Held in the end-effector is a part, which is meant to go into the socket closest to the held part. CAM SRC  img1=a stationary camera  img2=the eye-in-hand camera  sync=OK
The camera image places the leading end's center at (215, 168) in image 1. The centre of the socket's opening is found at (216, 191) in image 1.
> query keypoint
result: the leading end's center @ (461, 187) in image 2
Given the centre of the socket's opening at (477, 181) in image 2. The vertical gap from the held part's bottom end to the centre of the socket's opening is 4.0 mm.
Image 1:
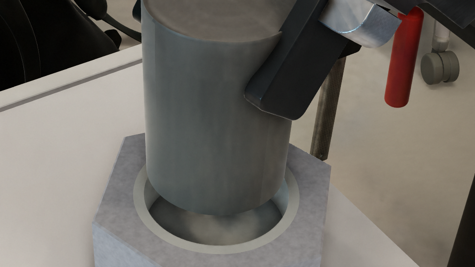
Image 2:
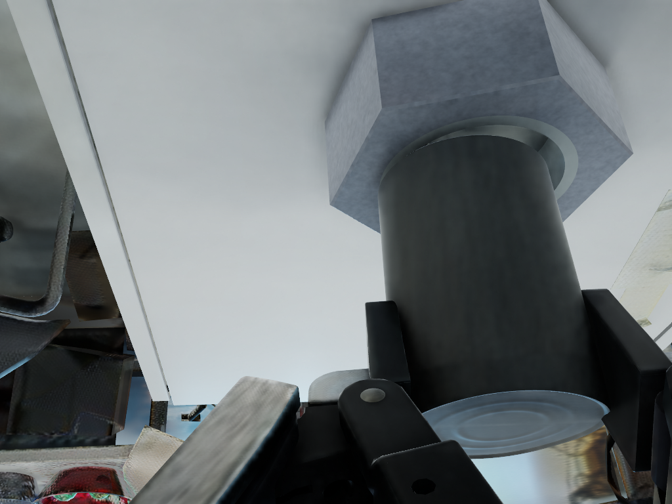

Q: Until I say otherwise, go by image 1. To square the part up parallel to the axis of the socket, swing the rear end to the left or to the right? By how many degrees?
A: 0°
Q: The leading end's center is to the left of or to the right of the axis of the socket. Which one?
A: left
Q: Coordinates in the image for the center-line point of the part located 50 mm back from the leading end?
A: (222, 33)
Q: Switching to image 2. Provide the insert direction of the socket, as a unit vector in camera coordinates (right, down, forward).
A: [-0.06, -0.86, 0.51]
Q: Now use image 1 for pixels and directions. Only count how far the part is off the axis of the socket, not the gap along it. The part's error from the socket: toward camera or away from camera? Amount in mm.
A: Away from camera, 6 mm.
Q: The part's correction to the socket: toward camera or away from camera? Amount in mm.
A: Toward camera, 6 mm.
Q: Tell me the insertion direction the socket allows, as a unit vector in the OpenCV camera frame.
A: [-0.05, 0.76, 0.65]
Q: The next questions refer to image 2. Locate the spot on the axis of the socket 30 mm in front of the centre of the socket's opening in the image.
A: (496, 284)
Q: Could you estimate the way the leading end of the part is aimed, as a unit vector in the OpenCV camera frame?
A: [-0.05, -0.85, 0.52]
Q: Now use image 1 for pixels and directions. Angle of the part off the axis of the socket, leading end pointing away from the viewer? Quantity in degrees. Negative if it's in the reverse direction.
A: 0
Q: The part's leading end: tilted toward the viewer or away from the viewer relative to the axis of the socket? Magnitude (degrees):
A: 0°
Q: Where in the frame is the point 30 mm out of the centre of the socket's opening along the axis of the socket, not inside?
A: (220, 116)
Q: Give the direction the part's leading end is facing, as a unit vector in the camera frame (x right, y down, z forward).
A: [-0.05, 0.76, 0.65]
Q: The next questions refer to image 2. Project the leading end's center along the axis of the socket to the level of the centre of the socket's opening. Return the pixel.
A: (459, 174)
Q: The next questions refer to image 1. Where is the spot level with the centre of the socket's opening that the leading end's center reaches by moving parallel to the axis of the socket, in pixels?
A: (215, 177)
